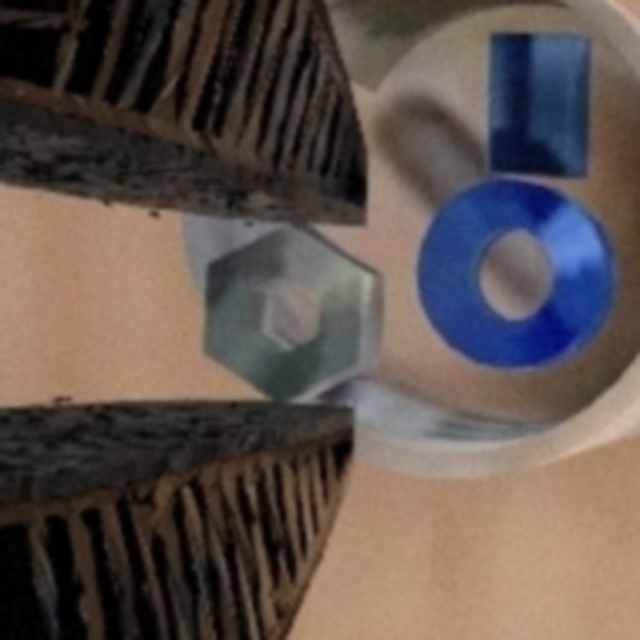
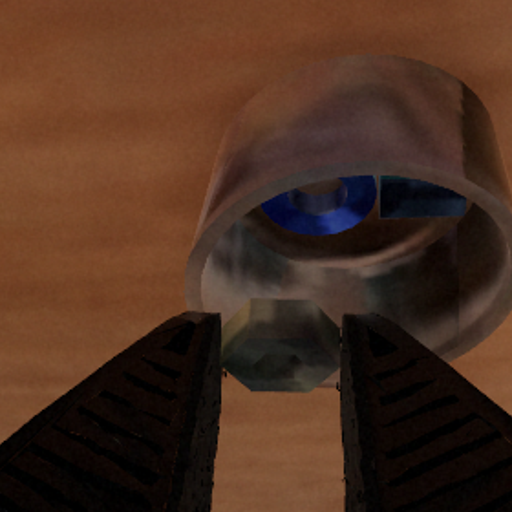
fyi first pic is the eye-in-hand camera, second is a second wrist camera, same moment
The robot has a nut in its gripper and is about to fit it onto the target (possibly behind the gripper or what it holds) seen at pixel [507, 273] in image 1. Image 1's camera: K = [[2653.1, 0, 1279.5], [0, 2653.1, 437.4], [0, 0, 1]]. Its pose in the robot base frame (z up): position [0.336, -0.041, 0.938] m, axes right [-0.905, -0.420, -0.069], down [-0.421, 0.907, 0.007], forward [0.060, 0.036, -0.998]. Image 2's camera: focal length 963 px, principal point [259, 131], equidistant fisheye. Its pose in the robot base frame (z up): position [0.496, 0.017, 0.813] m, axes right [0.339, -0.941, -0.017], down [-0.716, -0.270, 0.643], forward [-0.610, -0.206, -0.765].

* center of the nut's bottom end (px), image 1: [307, 314]
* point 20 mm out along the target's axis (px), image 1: [414, 259]
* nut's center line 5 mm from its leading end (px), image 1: [283, 313]
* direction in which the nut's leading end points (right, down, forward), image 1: [-0.02, -0.03, 1.00]
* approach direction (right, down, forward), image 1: [0.07, -0.01, 1.00]
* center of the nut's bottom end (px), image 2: [281, 328]
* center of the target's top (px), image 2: [317, 194]
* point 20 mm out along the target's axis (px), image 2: [322, 310]
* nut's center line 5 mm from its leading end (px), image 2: [280, 366]
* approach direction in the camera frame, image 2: [0.02, -0.64, 0.77]
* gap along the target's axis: 26.7 mm
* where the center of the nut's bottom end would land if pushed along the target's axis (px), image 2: [281, 166]
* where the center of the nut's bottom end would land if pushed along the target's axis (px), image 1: [444, 326]
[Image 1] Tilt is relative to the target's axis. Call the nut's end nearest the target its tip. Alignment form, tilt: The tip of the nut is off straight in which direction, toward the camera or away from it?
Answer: The tip is off straight by 5.0° away from the camera.
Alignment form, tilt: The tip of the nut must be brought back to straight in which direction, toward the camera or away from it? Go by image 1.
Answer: The tip must be brought back 5.0° toward the camera.
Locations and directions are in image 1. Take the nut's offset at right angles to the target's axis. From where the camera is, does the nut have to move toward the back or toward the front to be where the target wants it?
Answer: front
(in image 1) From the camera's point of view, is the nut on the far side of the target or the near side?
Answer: The far side
